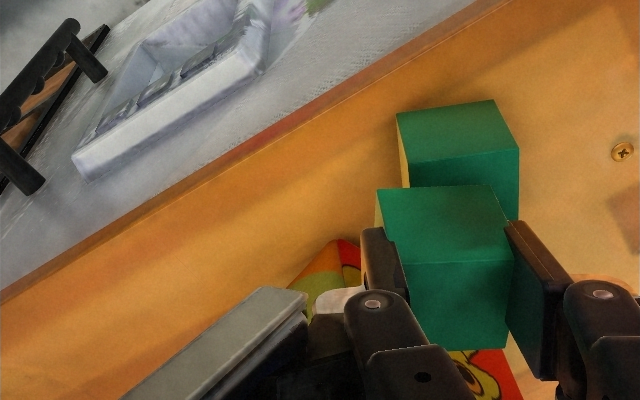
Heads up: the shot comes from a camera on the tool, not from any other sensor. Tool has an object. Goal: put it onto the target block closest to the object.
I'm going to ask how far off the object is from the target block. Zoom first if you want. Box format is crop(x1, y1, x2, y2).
crop(290, 40, 600, 350)
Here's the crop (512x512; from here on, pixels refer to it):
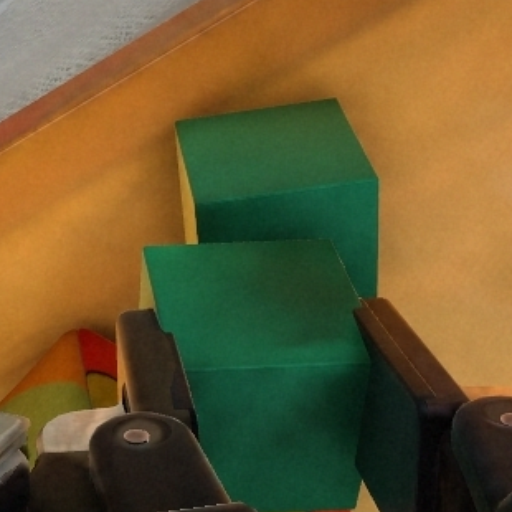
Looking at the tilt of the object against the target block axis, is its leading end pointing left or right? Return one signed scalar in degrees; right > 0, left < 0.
-2
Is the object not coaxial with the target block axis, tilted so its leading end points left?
Yes
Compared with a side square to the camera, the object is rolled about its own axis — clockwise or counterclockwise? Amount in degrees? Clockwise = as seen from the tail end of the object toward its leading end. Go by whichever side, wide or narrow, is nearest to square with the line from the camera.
18 deg clockwise
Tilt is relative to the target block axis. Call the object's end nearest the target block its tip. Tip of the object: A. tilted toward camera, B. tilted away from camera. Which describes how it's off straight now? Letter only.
A
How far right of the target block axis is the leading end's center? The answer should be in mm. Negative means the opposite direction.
-12
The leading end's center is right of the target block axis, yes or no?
No
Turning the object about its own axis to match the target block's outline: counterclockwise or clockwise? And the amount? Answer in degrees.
8 deg counterclockwise
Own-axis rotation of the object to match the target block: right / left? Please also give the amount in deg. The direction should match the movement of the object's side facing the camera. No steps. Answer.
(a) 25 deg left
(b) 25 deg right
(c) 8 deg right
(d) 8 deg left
d
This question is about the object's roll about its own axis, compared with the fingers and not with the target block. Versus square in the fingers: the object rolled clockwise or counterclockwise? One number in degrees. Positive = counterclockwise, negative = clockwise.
-2
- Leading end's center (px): [228, 315]
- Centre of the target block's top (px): [289, 266]
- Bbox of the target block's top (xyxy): [193, 177, 381, 348]
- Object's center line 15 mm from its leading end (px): [248, 378]
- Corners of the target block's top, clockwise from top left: [193, 203], [381, 177], [378, 325], [206, 348]
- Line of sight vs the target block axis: 36 deg
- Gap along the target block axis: 8 mm
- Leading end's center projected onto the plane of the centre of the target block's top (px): [221, 285]
